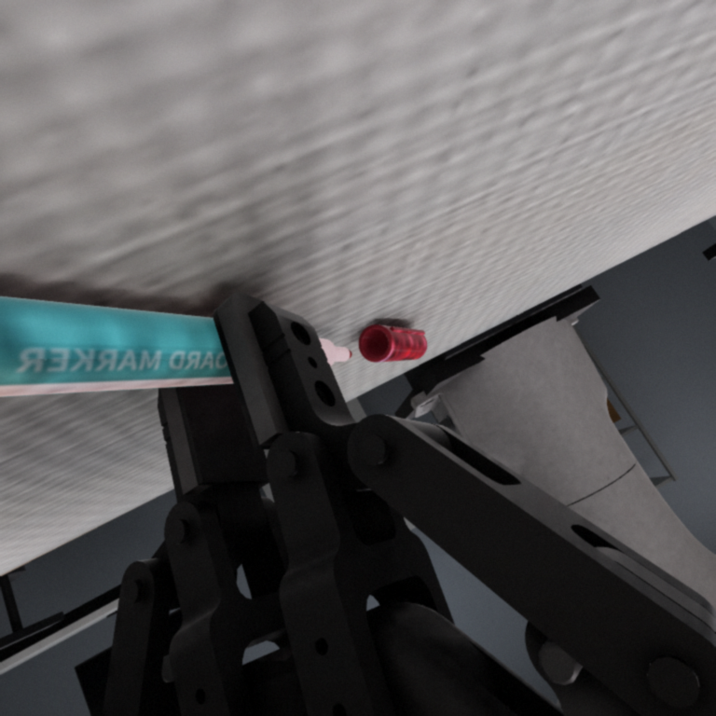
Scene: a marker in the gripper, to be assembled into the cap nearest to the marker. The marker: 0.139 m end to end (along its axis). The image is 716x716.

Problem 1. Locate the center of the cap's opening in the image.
(374, 343)

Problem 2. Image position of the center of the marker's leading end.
(349, 354)

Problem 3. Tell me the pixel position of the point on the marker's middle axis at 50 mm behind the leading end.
(266, 352)

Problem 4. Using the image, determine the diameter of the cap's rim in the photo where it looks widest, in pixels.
28 px

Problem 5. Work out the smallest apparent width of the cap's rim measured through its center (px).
26 px

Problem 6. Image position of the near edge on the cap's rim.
(388, 343)

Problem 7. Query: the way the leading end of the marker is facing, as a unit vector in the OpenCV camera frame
[0.45, 0.00, 0.89]

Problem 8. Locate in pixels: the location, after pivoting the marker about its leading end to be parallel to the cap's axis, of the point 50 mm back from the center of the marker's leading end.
(267, 354)

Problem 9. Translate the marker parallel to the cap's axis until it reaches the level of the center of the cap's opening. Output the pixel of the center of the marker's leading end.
(375, 354)

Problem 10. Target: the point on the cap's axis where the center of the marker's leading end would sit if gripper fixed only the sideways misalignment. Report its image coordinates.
(349, 342)

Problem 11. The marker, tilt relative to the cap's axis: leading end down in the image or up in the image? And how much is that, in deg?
Down, 0.7°

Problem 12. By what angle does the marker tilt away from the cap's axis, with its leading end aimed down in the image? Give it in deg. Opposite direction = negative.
0.7

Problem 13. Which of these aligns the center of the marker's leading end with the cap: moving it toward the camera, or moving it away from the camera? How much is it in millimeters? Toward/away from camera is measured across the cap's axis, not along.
Away, 0.3 mm
